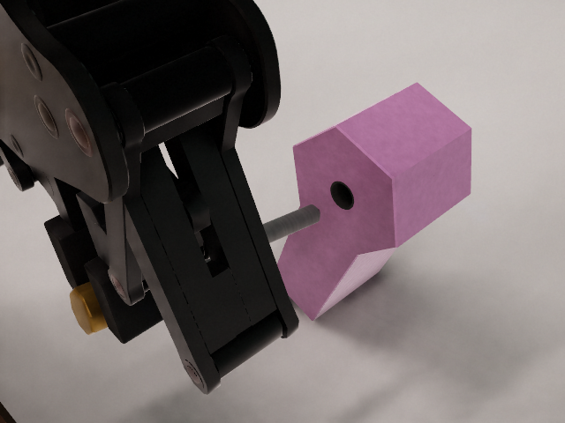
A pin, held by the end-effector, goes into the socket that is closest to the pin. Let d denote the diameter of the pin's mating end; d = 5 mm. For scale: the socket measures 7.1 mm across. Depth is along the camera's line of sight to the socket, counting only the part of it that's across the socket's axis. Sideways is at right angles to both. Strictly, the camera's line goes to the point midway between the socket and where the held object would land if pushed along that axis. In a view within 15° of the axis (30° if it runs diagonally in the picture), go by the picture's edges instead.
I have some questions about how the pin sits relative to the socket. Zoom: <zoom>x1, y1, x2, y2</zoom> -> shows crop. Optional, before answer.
<zoom>220, 140, 360, 280</zoom>
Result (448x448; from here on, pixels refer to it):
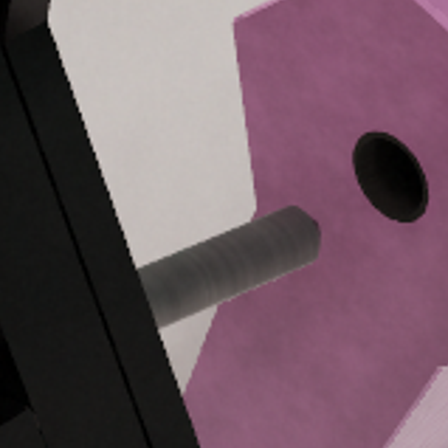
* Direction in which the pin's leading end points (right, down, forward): [0.77, -0.32, 0.55]
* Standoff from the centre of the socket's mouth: 8.3 mm
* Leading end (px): [311, 229]
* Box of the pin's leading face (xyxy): [291, 199, 332, 258]

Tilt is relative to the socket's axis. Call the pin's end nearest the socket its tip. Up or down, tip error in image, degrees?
Down 7°

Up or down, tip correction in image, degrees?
Up 7°

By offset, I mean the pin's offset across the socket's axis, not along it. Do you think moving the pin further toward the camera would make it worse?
No
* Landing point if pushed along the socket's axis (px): [380, 186]
